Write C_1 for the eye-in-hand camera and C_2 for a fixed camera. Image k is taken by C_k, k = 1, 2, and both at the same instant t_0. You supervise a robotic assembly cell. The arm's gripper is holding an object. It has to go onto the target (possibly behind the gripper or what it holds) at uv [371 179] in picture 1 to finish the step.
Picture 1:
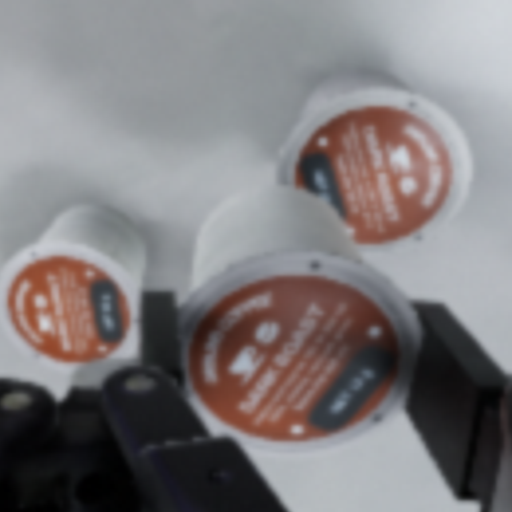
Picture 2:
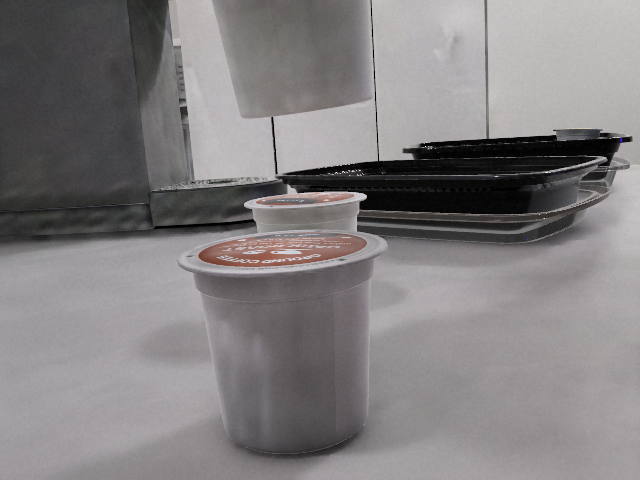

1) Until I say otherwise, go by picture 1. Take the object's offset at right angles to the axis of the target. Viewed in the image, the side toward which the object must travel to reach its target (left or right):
Right
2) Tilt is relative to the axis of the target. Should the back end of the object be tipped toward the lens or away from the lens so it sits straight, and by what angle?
Toward the lens, 2°
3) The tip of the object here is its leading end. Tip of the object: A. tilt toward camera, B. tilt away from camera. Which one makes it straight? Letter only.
B
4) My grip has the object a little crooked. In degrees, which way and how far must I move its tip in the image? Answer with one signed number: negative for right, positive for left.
-6°
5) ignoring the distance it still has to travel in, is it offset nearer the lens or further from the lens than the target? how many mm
further from the lens, 2.8 mm
